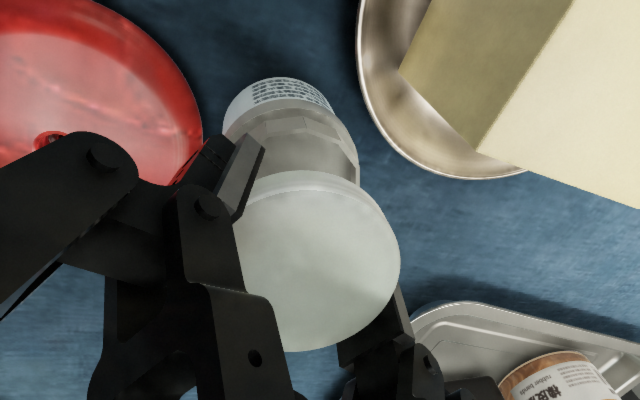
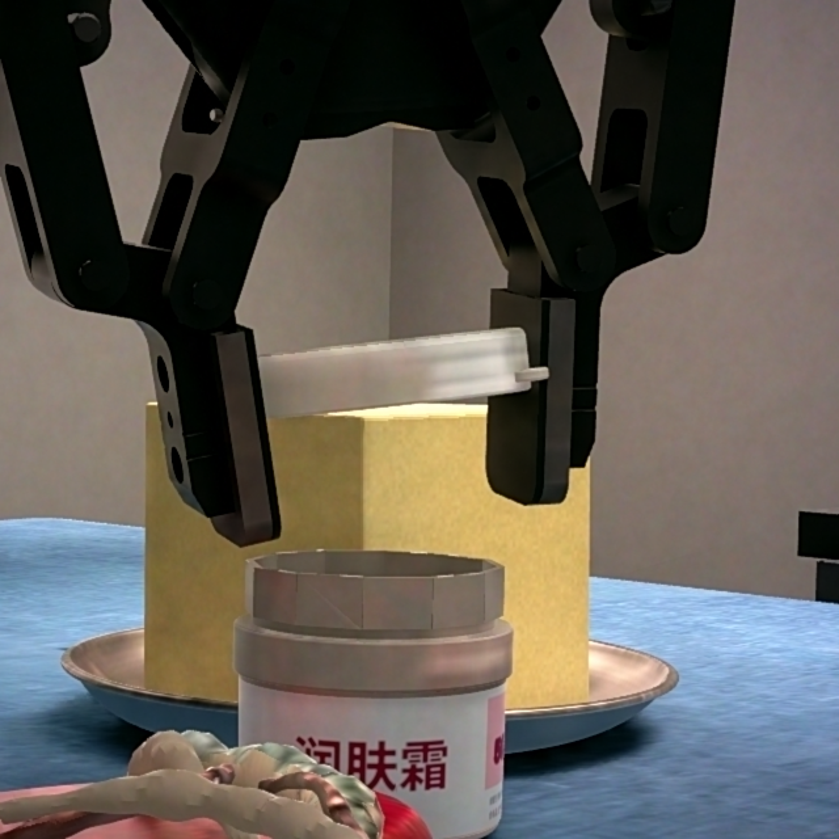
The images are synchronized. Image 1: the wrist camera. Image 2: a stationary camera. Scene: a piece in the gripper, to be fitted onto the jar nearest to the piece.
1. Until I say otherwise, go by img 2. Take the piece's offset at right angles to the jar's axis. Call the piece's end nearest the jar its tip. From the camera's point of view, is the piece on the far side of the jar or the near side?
The near side

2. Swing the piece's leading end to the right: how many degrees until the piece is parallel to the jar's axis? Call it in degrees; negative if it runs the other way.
-7.3

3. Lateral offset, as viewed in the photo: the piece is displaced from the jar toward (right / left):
Right

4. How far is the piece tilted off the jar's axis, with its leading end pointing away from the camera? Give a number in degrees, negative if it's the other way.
-0.9

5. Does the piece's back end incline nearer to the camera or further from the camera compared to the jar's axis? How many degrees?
0.9° further
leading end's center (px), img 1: (298, 255)
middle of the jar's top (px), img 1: (293, 191)
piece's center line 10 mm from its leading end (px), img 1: (302, 278)
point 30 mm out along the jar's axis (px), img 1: (307, 252)
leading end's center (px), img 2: (383, 404)
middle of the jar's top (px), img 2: (373, 562)
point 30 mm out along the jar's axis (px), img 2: (377, 394)
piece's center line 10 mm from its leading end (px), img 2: (377, 348)
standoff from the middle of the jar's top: 28 mm
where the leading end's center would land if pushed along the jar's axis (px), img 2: (380, 564)
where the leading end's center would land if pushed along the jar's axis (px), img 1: (286, 198)

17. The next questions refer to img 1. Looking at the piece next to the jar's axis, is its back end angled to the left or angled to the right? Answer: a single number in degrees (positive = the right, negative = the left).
-1.1

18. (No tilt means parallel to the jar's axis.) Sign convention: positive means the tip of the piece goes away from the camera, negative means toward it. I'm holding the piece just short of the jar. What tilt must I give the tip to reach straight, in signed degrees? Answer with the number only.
-7.2
